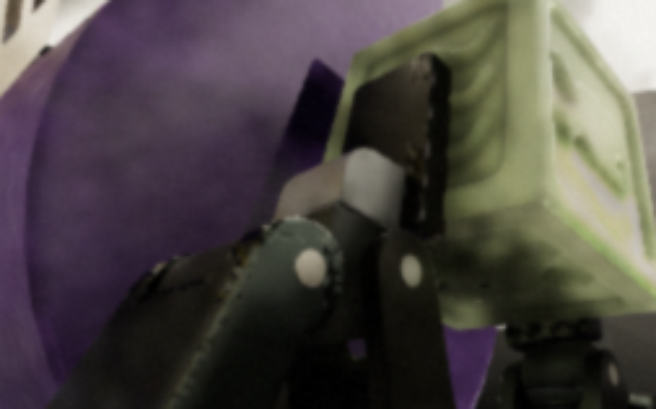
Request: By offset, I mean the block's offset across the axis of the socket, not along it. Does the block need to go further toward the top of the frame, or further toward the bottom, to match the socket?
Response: Further toward the top
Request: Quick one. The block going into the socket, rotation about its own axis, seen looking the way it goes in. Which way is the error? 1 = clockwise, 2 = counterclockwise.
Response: 2
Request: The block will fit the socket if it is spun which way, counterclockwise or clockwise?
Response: clockwise
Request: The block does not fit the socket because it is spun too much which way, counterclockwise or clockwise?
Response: counterclockwise
